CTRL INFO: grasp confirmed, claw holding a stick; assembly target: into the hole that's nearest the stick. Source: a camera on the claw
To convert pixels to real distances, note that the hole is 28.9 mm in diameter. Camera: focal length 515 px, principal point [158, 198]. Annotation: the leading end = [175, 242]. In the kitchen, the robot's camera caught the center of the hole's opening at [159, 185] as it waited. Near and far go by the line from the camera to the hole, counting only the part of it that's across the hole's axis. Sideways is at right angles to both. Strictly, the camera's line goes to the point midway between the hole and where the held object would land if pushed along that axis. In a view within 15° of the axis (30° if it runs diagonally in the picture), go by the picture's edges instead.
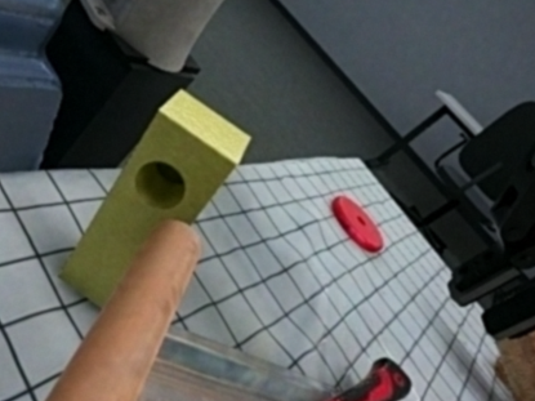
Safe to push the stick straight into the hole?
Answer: No. Move the stick 23 mm to the left and 7 mm nearer to the camera. Then guide it straight in.
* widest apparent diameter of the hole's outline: 53 px
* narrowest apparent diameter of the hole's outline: 45 px
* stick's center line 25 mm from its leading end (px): [161, 270]
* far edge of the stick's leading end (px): [163, 259]
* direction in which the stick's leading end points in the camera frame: [0.30, -0.45, 0.84]
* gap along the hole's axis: 27 mm
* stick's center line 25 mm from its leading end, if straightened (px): [160, 269]
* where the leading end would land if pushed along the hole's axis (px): [189, 217]
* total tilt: 1 degree
